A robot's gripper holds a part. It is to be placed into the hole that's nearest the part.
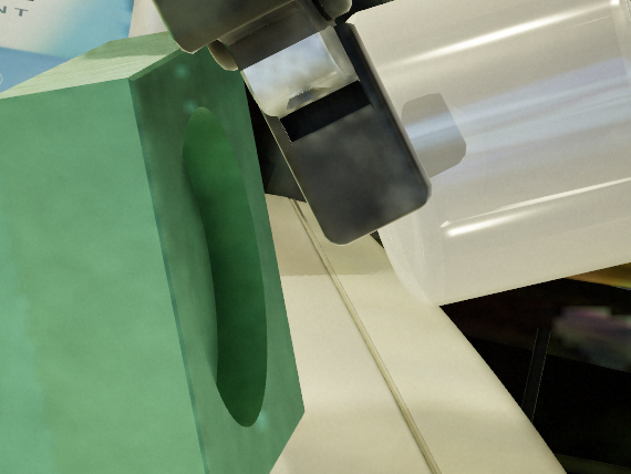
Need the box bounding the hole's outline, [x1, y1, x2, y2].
[181, 107, 267, 427]
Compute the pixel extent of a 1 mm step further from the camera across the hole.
1.1
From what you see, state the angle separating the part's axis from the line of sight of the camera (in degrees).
80
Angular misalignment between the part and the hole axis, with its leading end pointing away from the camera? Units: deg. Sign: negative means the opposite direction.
1
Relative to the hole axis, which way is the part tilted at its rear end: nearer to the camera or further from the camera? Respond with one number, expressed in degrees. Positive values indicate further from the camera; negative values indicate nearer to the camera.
-1
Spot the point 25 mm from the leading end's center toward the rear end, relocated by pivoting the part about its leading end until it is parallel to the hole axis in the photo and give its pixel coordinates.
(503, 144)
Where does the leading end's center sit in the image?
(381, 163)
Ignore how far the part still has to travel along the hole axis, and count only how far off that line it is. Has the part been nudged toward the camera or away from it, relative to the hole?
Toward it
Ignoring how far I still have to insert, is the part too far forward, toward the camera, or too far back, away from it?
It's too far forward.
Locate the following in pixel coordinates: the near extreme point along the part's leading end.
(354, 165)
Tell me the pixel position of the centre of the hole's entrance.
(226, 266)
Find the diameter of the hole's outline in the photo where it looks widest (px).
323
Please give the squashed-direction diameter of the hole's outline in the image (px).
72
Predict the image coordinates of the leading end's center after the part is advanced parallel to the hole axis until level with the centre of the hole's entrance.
(209, 190)
